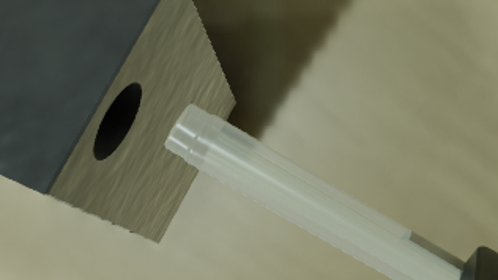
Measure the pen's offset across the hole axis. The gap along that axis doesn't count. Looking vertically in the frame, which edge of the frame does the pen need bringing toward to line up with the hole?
The bottom edge

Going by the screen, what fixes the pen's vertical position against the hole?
Bring it lower

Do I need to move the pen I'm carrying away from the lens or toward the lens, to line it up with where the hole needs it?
I need to move it away from the lens.

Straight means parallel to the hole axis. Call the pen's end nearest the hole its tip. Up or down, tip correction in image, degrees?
Down 4.5°

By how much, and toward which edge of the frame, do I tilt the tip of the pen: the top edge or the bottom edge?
4.5° toward the bottom edge

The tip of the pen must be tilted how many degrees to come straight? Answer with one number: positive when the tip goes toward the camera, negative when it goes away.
-8.5°
